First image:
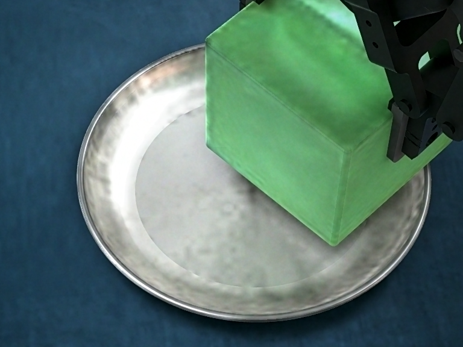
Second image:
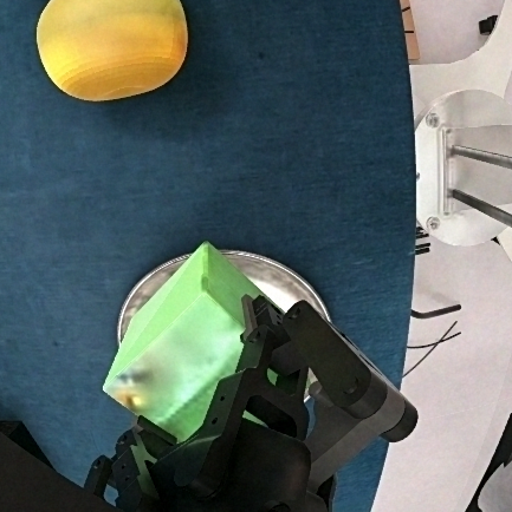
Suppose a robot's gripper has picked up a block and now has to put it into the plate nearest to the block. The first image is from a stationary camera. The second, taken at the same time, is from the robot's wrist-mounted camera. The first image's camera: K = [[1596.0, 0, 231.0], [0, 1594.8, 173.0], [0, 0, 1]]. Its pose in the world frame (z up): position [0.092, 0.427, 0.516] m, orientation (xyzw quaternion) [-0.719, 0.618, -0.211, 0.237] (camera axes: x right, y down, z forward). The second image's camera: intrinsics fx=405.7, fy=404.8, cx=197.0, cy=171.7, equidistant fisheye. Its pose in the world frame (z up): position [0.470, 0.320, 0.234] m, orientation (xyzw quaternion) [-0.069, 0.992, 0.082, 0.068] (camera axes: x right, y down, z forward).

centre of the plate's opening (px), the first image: (254, 169)
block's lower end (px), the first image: (329, 143)
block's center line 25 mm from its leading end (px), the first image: (333, 110)
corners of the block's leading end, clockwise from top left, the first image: (204, 145), (330, 40), (452, 142), (327, 254)
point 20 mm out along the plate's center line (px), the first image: (255, 137)
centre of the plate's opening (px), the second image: (223, 352)
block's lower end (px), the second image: (209, 317)
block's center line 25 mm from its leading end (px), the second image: (210, 340)
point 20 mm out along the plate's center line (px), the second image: (220, 370)
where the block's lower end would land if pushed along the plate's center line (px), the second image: (211, 312)
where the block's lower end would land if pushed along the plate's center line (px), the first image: (327, 154)
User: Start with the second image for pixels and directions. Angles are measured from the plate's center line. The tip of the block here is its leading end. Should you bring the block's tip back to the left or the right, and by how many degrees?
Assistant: The right, 7°
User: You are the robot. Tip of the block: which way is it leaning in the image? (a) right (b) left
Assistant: b
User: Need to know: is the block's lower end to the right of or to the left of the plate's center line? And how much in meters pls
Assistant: 0.0121 m left
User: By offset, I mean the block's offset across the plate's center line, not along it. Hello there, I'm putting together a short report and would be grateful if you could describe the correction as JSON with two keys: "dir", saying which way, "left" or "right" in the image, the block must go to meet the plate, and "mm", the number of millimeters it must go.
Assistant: {"dir": "right", "mm": 12.1}
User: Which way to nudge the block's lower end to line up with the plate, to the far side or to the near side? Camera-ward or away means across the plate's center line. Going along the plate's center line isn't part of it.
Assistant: far side
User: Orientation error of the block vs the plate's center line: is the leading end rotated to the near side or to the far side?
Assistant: far side
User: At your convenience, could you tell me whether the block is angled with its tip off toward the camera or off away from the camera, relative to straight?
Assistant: Away
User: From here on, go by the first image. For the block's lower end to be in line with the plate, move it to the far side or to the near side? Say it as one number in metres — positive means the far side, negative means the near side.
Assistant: -0.0096
